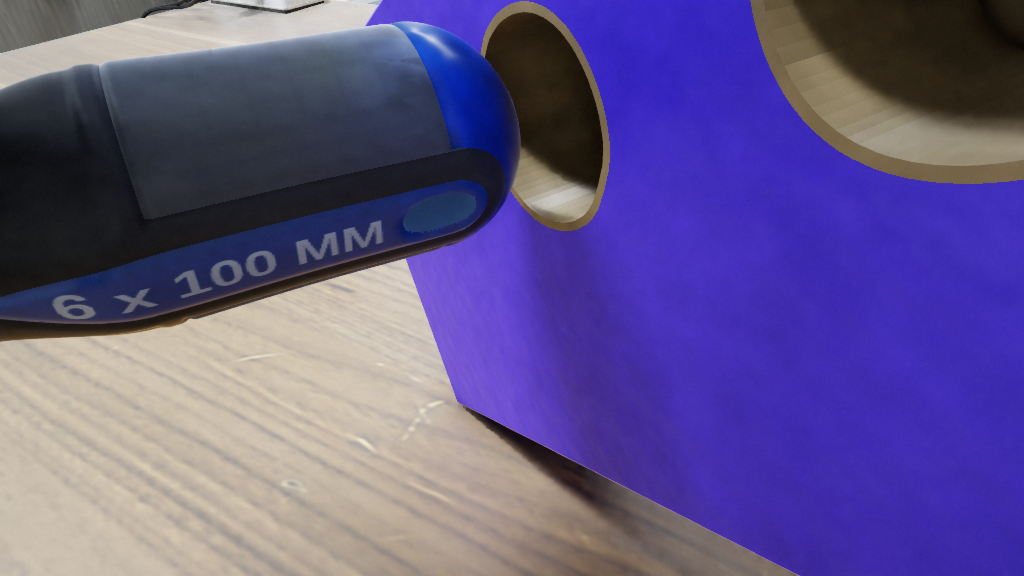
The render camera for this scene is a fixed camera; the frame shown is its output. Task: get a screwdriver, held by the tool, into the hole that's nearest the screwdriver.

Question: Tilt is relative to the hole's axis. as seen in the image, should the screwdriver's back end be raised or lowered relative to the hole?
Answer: it should be lowered.
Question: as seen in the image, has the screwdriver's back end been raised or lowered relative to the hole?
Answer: it's been raised.
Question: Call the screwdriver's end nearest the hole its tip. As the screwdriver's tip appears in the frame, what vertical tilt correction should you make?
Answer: Tip tilted up
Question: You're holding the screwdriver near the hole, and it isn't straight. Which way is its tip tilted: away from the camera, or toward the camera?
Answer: toward
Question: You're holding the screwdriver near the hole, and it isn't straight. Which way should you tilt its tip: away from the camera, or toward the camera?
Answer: away
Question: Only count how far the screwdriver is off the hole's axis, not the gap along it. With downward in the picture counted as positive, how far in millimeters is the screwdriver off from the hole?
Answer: -1.8 mm
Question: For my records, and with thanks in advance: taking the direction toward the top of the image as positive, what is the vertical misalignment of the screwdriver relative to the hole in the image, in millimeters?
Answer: +1.8 mm
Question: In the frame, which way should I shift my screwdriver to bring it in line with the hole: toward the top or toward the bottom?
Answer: bottom
